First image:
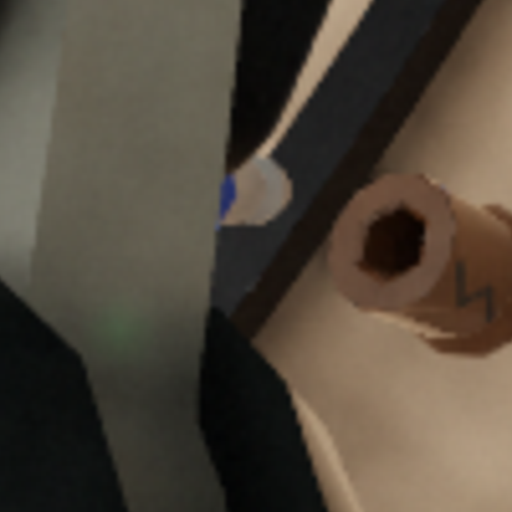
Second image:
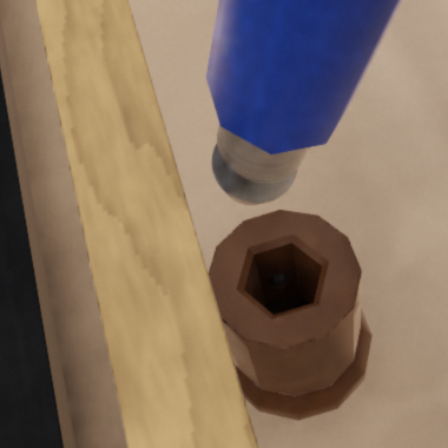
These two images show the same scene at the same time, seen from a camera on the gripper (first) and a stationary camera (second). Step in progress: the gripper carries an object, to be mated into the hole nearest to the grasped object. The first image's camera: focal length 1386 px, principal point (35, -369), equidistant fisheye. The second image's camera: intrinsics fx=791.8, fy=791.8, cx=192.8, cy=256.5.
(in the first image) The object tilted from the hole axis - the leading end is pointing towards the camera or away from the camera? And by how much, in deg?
8 degrees away
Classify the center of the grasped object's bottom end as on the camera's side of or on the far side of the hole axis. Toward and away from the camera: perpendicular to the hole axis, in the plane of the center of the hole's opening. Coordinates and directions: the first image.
far side
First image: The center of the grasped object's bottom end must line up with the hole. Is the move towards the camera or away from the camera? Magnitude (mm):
4.1 mm towards
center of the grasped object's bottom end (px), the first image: (271, 190)
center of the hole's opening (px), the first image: (388, 240)
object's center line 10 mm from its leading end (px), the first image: (240, 189)
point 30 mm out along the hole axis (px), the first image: (308, 203)
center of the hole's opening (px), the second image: (279, 275)
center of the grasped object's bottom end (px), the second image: (249, 180)
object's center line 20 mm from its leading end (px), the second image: (272, 108)
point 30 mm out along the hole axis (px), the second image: (273, 187)
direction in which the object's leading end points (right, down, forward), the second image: [-0.08, 0.35, 0.93]
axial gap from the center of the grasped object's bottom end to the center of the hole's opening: 36.0 mm
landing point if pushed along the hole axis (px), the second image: (261, 288)
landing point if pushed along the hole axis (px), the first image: (370, 236)
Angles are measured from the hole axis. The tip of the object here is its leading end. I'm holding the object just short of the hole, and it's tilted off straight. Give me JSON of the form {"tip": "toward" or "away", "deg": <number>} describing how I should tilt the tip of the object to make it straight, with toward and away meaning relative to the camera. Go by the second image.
{"tip": "toward", "deg": 9}
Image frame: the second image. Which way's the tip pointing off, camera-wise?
Away from the camera.
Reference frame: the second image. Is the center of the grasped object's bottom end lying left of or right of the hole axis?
left
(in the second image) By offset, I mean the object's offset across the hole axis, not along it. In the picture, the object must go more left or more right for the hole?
More right
